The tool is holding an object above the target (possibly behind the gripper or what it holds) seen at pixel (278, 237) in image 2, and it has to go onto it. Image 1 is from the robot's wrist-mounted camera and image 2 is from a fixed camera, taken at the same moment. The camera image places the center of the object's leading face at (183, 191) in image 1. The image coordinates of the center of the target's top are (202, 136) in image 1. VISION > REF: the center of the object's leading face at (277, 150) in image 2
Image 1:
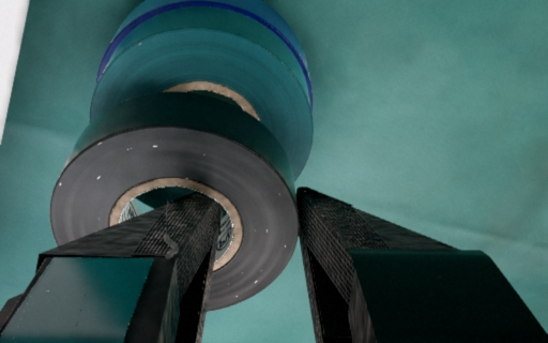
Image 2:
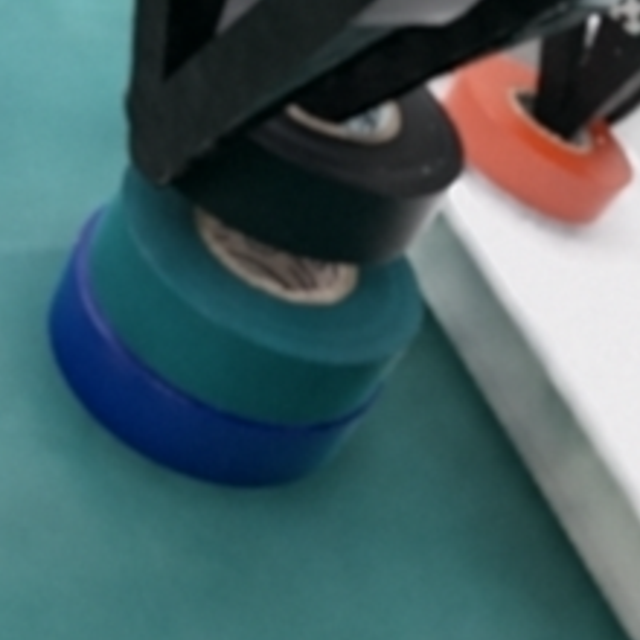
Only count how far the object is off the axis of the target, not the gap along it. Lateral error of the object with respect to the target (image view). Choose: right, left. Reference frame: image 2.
Left
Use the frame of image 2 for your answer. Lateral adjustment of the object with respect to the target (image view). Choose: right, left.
Right
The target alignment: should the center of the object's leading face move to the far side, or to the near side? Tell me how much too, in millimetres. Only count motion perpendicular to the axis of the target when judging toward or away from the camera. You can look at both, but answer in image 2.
near side, 11 mm
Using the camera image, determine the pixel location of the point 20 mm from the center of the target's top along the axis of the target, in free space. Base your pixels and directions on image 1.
(197, 172)
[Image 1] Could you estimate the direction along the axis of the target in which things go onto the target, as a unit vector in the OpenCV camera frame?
[-0.03, -0.58, 0.82]
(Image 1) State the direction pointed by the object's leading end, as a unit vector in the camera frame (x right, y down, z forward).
[-0.04, -0.57, 0.82]
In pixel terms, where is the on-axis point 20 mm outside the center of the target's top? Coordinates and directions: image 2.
(324, 164)
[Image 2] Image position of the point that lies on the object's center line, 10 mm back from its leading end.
(299, 114)
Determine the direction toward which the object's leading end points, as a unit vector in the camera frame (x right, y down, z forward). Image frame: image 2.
[-0.54, 0.58, 0.62]
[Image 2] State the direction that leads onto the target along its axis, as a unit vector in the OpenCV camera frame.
[-0.54, 0.59, 0.60]
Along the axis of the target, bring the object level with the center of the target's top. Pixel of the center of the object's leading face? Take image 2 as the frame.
(253, 190)
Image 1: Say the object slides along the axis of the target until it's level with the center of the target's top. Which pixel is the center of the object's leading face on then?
(187, 171)
